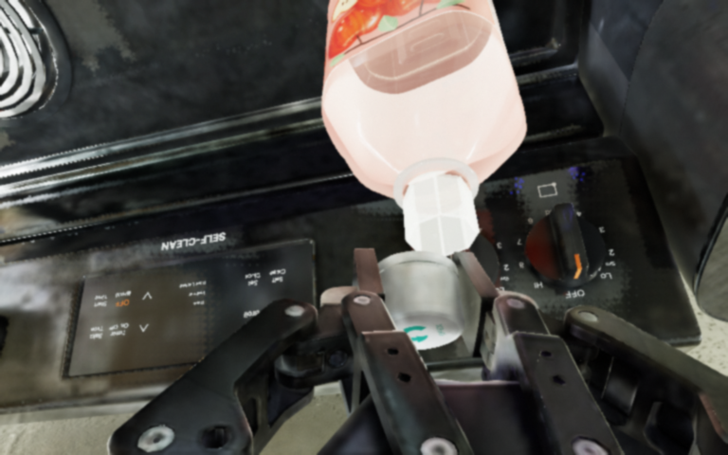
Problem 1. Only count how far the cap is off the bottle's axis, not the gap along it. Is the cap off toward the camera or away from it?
away
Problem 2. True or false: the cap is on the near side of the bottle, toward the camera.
False
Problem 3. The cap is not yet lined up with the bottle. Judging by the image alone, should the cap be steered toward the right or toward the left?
Toward the right
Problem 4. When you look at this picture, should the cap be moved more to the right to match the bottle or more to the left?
right
